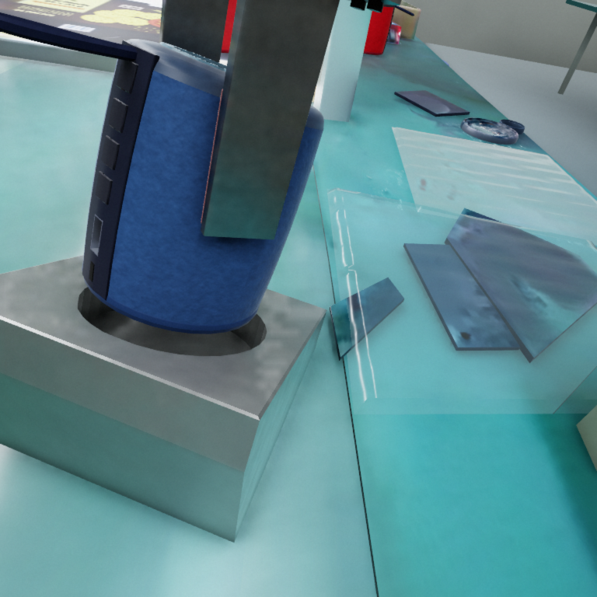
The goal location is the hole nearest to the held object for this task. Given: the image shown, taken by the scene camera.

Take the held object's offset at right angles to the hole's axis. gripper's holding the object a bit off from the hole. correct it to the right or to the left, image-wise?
to the right
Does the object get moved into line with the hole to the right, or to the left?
right
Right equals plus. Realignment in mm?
3 mm
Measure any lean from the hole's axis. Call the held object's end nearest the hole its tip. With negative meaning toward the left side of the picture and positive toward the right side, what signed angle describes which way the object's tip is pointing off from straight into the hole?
-3°
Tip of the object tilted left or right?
Left
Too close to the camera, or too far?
Too far.
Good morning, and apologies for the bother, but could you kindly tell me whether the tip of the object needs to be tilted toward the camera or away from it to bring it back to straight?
Toward
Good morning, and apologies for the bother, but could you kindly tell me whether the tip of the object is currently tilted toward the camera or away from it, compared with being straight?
Away
